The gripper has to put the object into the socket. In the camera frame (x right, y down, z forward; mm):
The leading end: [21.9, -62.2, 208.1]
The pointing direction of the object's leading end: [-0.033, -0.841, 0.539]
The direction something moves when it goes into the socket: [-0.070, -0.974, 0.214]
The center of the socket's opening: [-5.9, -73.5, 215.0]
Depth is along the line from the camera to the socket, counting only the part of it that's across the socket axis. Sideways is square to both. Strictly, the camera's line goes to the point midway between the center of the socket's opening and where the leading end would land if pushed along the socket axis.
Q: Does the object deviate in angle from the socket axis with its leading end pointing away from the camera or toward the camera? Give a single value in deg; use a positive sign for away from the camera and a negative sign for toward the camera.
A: 20.4
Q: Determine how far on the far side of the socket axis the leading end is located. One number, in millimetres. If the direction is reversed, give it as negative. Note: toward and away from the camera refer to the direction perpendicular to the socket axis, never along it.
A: -2.1
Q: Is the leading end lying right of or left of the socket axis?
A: right
